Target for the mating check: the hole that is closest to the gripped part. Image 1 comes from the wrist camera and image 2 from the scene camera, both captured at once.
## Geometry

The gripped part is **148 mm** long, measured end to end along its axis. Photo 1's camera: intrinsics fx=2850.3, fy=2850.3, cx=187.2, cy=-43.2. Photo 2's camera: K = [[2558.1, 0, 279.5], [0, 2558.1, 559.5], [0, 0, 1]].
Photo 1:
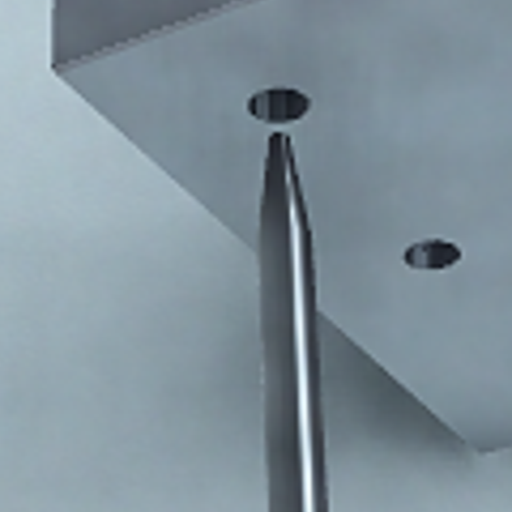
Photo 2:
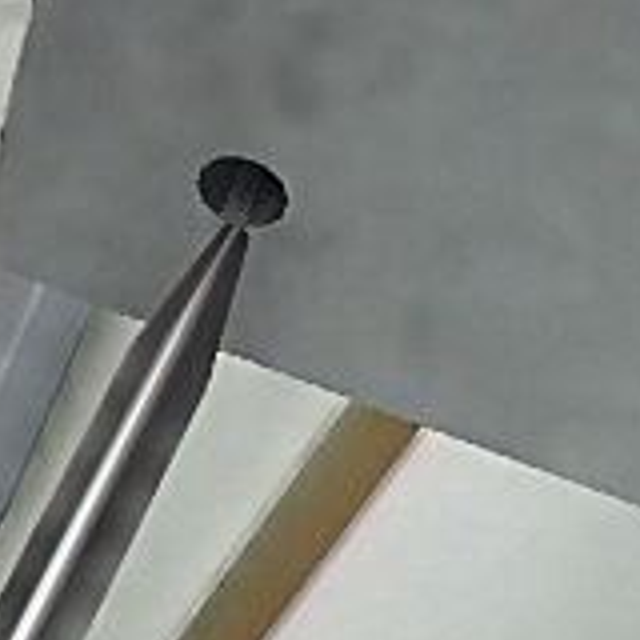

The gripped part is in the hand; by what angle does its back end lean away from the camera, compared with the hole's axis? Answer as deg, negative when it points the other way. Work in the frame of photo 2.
-3
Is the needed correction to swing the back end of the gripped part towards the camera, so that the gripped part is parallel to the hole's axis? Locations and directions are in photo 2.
no
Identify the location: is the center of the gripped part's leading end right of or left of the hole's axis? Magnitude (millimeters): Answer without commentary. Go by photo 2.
0.5 mm right
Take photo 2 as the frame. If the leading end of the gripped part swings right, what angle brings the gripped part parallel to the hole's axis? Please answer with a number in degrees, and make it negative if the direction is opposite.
-4
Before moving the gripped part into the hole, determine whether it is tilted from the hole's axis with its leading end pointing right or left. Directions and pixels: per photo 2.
right
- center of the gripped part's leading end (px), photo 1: (279, 138)
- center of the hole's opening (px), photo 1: (278, 105)
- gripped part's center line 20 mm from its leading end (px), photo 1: (288, 330)
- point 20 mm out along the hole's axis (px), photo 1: (286, 306)
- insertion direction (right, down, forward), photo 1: [-0.01, -0.79, 0.61]
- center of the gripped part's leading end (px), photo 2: (234, 236)
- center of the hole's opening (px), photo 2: (242, 192)
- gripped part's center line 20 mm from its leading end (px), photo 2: (110, 481)
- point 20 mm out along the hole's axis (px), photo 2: (143, 452)
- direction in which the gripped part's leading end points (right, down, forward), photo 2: [0.31, -0.71, 0.63]
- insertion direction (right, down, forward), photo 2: [0.25, -0.77, 0.59]
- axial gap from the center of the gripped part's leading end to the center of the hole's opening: 3.1 mm
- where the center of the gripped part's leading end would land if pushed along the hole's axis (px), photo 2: (248, 199)
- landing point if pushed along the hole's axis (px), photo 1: (277, 109)
